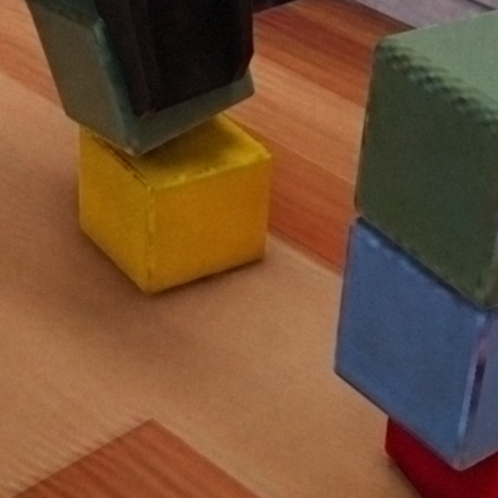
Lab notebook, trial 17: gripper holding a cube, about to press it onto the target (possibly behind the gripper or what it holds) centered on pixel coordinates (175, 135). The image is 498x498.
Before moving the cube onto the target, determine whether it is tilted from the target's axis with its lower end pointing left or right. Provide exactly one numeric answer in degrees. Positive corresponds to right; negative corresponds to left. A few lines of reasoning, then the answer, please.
Lower end at (161, 107)
10 mm back along its center line: (148, 64)
If it were straight, that would be at (162, 63)
The difference has a component of 14.0 px left
At about 5.11 px/mm, that's 14.0 / 5.11 = 2.7 mm
Its back end leans asin(2.7 / 10) = 16° that way, so its lower end points right
So: 16
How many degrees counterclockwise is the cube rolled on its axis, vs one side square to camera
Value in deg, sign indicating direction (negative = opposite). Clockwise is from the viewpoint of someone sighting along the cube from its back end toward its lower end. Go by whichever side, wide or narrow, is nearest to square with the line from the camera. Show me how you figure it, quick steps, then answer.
Across its lower end, its midline runs from (98, 139) to (220, 77)
Square to the camera, that would run from (89, 128) to (232, 88)
So it's rolled about 25° counterclockwise
So: 25
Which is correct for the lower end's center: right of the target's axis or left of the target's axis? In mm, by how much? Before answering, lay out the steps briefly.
Lower end at (161, 107), target at (175, 135)
Gap along the axis ≈ 6.3 mm
Pushed straight on, it lands at (160, 135)
Its miss has a component of 15.3 px left
Scale that way ≈ 4.95 px/mm
Offset = 15.3 / 4.95 = 3.1 mm
So: 3.1 mm left
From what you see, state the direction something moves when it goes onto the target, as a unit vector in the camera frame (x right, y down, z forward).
[-0.10, 0.85, 0.52]
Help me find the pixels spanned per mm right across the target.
4.9
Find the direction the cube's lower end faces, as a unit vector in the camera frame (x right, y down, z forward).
[0.18, 0.83, 0.52]
